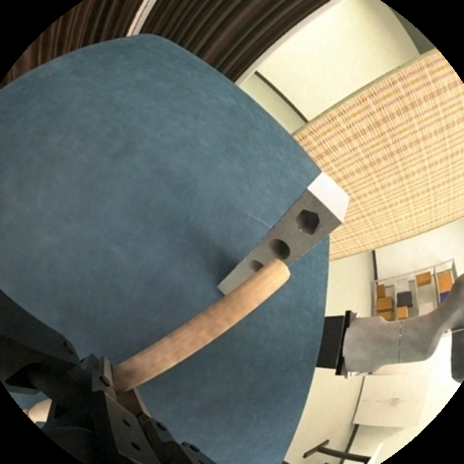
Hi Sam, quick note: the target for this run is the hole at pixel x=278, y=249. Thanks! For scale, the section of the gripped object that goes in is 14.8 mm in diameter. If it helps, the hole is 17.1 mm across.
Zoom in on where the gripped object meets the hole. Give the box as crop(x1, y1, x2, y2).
crop(170, 200, 340, 370)
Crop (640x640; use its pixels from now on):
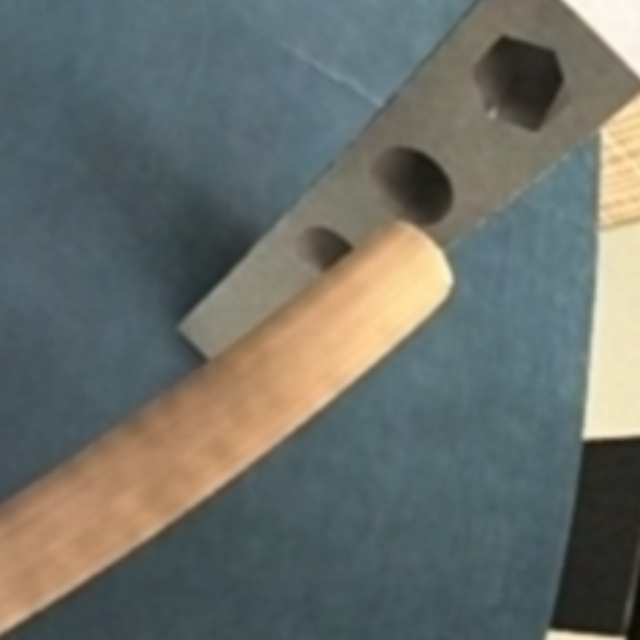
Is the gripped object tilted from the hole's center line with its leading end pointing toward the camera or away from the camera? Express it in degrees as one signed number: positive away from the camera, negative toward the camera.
-18
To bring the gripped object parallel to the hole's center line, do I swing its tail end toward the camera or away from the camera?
toward
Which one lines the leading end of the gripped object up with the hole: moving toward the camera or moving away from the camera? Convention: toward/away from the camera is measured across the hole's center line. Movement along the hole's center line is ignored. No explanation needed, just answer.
away
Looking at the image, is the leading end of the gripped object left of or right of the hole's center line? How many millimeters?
right, 8.4 mm
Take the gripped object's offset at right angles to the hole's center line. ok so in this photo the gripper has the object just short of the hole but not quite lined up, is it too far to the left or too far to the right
too far to the right
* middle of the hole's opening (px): [410, 187]
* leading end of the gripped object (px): [422, 254]
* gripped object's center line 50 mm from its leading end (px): [154, 467]
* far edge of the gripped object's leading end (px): [411, 270]
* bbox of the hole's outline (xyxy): [369, 146, 453, 225]
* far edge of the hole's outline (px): [391, 214]
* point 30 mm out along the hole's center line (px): [326, 290]
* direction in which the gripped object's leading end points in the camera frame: [0.78, -0.52, 0.34]
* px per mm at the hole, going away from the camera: 4.0
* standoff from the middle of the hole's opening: 21.0 mm
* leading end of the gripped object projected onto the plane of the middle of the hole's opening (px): [472, 181]
